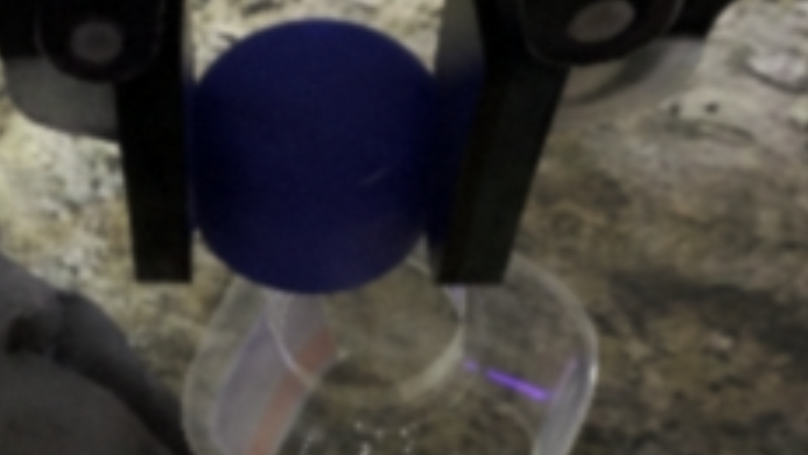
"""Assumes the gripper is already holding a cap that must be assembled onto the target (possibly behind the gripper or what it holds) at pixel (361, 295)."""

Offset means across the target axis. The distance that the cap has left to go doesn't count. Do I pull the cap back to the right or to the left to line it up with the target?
right
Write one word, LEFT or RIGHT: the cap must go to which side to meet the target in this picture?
RIGHT
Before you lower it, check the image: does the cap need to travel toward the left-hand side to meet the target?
No
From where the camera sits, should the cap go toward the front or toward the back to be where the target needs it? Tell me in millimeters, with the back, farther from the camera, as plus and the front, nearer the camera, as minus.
-13 mm
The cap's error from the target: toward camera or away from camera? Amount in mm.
Away from camera, 13 mm.
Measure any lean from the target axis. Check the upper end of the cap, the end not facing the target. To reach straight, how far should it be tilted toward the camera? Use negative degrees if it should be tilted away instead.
7°
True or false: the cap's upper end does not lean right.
false
